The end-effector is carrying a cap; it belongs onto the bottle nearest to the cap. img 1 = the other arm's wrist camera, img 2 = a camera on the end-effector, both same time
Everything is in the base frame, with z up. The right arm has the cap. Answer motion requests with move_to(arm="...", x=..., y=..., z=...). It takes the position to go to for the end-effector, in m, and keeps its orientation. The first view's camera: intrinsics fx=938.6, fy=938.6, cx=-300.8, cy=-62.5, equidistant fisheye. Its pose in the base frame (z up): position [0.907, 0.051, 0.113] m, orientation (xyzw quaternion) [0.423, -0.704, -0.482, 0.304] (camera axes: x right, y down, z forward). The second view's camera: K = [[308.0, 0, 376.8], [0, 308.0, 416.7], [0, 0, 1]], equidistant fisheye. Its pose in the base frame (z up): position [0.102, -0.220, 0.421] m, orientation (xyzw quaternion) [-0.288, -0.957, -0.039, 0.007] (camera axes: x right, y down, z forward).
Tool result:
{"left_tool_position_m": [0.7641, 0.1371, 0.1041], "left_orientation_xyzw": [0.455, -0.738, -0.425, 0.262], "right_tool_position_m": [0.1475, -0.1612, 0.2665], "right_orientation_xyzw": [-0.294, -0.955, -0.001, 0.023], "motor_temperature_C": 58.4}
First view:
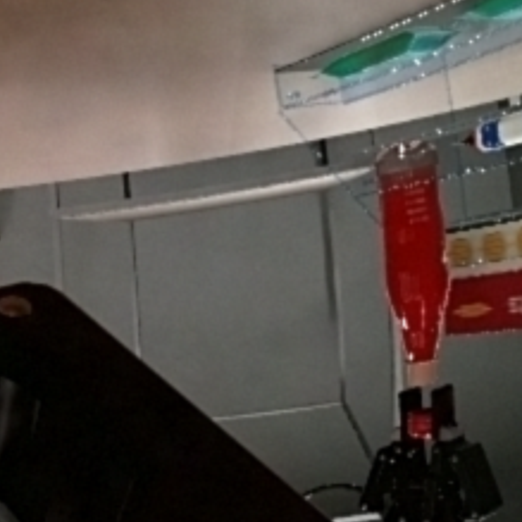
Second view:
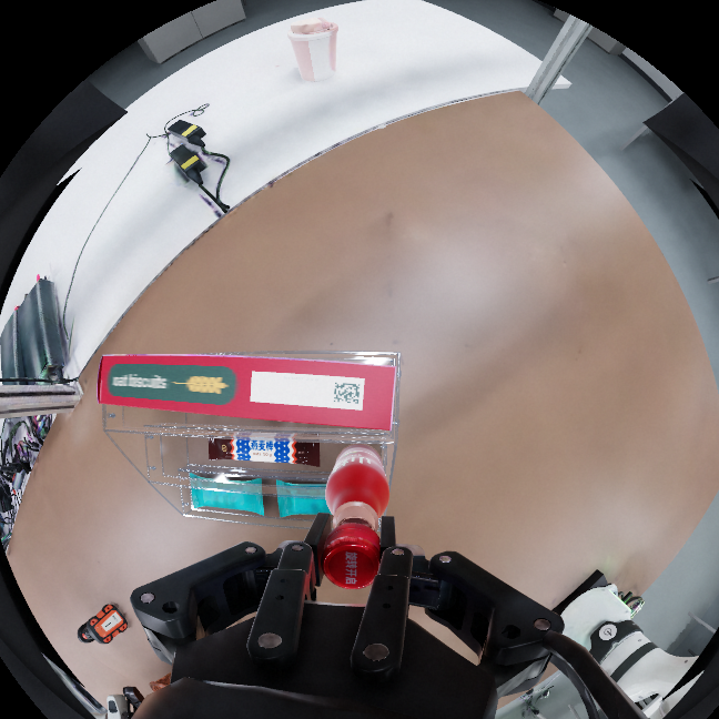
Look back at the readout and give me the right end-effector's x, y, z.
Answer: [0.1475, -0.1612, 0.2665]

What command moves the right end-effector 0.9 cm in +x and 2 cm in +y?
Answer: move_to(arm="right", x=0.1565, y=-0.1412, z=0.2665)
